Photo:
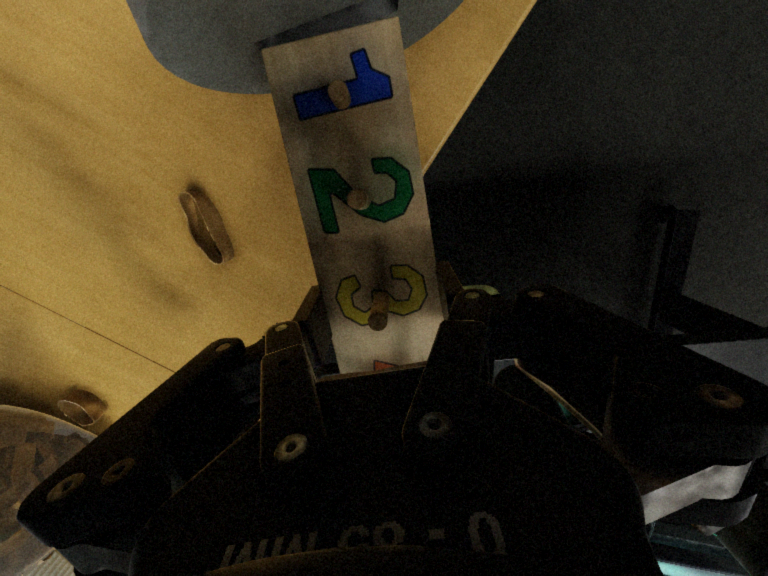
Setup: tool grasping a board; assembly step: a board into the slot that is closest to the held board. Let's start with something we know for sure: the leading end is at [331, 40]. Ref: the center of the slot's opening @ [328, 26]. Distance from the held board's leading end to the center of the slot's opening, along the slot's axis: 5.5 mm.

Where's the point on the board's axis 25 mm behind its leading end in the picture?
[344, 109]
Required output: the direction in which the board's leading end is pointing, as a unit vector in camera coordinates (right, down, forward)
[-0.19, -0.96, -0.23]
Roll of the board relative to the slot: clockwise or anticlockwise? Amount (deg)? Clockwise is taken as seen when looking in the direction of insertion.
0 degrees
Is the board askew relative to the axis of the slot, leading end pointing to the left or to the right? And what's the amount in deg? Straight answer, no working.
6 degrees right
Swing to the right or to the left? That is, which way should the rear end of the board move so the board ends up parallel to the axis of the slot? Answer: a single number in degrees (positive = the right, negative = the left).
6
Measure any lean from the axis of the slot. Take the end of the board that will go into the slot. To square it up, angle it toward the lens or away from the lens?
Toward the lens
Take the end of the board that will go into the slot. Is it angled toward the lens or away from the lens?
Away from the lens
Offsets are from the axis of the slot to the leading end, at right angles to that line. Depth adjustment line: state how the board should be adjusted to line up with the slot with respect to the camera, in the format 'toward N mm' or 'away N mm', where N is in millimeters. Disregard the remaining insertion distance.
away 2.1 mm
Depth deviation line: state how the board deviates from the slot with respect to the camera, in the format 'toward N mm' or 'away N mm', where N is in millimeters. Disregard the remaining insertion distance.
toward 2.1 mm
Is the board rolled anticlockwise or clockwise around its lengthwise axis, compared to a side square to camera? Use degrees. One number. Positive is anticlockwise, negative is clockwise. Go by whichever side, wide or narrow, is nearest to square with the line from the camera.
5
